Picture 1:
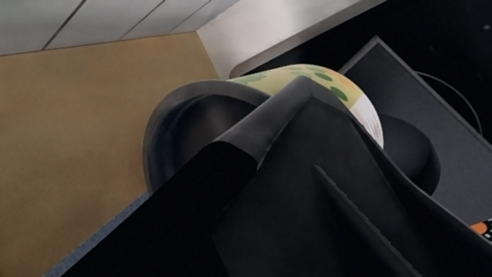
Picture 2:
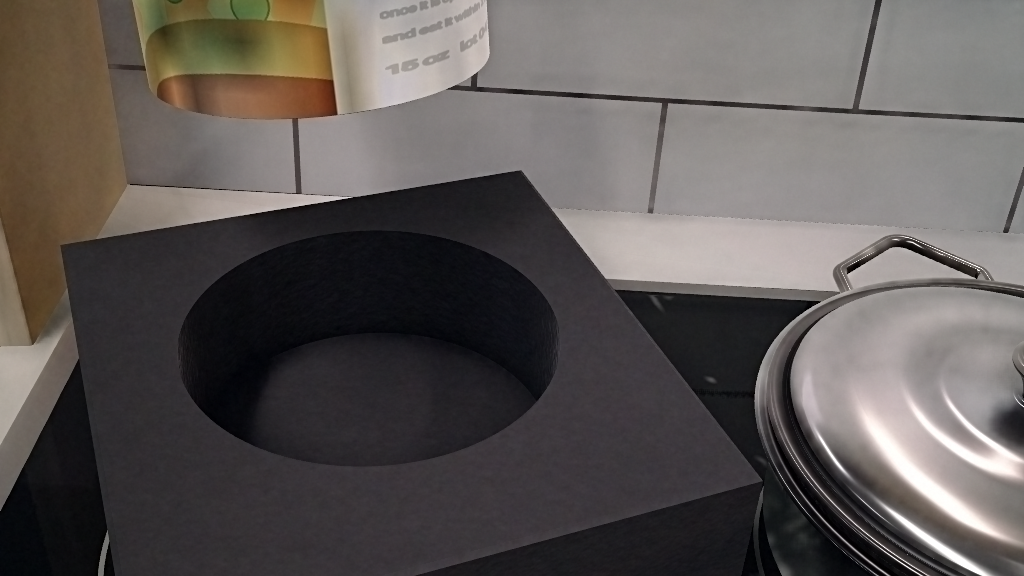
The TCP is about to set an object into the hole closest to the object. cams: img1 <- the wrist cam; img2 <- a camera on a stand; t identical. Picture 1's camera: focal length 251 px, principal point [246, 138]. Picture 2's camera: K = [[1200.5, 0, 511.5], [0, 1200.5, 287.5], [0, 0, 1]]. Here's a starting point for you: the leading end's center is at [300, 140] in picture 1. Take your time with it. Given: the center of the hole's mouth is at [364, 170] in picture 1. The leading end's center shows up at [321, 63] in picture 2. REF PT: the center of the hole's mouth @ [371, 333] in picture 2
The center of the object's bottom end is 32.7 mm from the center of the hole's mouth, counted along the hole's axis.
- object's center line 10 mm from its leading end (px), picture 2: [315, 10]
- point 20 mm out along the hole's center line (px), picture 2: [369, 238]
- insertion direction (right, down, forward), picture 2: [-0.04, 0.81, 0.58]
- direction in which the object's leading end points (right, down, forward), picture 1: [0.53, -0.32, 0.79]

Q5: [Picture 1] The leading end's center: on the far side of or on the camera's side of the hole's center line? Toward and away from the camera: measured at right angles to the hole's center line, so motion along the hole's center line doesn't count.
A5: camera's side

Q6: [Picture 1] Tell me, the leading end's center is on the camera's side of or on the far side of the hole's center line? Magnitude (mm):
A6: camera's side, 27.9 mm
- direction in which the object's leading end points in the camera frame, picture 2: [0.05, 0.88, 0.46]

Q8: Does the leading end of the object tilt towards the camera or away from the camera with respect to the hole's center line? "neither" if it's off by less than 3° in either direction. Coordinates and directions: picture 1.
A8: away

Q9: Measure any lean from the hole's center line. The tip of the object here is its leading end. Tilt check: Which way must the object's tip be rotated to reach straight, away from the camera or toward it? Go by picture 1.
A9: The tip must be rotated 4° toward the camera.
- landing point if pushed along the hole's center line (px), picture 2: [329, 210]
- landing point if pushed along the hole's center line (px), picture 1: [313, 114]
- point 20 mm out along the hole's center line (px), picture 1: [364, 192]

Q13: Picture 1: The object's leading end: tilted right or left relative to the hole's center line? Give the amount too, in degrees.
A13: right, 9°
